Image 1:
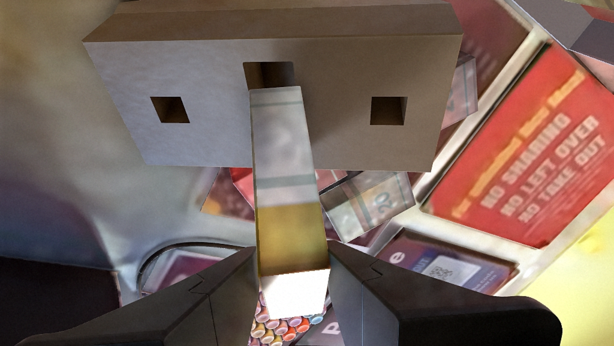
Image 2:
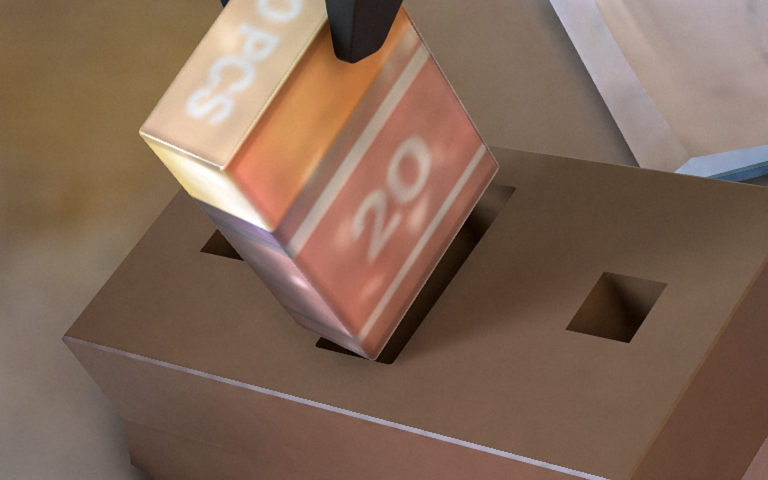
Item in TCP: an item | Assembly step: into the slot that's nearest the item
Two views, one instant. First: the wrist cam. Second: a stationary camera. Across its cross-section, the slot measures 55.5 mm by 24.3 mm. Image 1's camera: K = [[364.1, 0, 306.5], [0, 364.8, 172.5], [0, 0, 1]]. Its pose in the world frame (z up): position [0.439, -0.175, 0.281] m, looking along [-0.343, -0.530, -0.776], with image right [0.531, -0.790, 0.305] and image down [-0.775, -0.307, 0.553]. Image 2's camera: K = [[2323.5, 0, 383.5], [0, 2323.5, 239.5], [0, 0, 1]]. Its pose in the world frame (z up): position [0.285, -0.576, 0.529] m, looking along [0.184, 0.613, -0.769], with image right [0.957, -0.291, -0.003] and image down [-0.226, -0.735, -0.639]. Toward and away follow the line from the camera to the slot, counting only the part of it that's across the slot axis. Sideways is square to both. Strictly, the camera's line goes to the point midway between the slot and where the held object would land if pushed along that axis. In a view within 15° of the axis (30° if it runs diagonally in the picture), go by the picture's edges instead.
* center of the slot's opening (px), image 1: [275, 110]
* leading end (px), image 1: [277, 128]
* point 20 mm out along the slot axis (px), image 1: [268, 134]
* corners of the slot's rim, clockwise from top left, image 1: [242, 62], [292, 61], [302, 151], [260, 150]
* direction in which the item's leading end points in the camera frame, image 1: [-0.12, -0.81, 0.57]
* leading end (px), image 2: [398, 245]
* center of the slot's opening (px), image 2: [416, 266]
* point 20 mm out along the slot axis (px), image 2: [380, 207]
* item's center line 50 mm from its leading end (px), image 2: [318, 132]
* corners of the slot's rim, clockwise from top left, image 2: [439, 174], [517, 187], [391, 365], [313, 346]
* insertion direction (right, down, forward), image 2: [0.42, 0.67, 0.61]
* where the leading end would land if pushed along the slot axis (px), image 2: [418, 277]
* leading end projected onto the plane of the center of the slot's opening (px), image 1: [281, 115]
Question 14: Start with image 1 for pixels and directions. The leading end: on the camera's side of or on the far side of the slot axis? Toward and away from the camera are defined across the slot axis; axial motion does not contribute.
far side
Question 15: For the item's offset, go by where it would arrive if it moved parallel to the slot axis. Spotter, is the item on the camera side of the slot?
No
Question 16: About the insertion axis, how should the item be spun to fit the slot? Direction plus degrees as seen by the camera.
CCW 5°
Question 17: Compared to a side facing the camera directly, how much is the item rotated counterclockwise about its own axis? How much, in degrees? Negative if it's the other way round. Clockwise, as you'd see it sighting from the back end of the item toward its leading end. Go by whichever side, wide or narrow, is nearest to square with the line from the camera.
-1
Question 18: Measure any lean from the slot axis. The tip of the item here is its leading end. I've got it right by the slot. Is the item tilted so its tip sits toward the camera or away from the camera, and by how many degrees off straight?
Tip toward the camera, 6°
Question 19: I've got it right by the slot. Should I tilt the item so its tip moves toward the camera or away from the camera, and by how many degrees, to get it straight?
Tip away from the camera, 6°
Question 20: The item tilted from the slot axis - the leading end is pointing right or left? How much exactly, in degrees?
left, 16 degrees
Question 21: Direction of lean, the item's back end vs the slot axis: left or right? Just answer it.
right
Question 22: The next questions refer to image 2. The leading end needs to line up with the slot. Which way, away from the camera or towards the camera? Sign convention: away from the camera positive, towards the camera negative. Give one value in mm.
4
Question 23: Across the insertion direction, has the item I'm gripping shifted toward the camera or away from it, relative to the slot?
It has shifted toward the camera.
